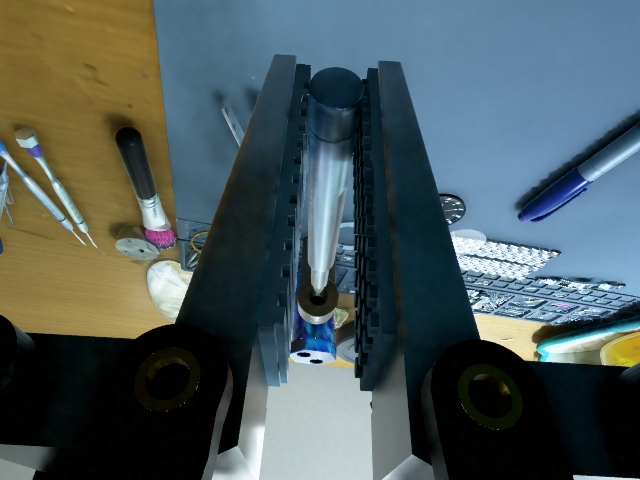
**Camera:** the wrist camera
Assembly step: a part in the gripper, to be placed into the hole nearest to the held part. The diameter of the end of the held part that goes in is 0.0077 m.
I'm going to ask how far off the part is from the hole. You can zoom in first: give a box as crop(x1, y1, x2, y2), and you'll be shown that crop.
crop(280, 240, 380, 340)
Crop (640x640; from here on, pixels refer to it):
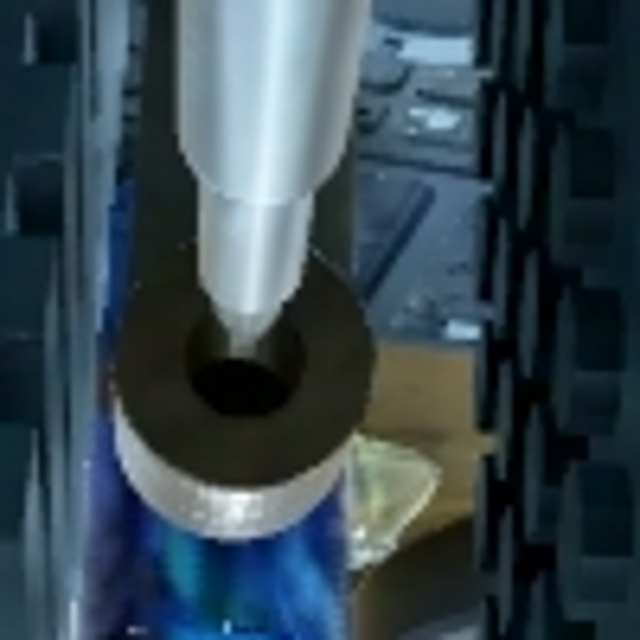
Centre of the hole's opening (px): x=244, y=358
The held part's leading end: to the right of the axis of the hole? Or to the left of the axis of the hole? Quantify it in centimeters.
0.07 cm left
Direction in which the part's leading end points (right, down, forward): [-0.03, 0.40, 0.91]
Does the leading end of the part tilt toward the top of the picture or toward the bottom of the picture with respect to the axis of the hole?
Down
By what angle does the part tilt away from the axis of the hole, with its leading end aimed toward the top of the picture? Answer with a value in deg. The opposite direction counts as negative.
-4
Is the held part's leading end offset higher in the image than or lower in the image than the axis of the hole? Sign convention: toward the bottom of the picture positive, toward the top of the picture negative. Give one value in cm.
0.15
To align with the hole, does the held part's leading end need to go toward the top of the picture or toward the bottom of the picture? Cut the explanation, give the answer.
Up
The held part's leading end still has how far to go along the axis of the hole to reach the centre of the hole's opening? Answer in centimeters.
Unclear from nearly end-on: probably 0.70 to 3.10 cm. A look from the side would help.
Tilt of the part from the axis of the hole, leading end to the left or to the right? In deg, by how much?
1° right
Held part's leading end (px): x=244, y=335
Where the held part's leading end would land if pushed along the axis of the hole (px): x=236, y=374
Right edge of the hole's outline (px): x=305, y=358
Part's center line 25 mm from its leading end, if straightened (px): x=257, y=259
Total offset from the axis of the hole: 0.16 cm
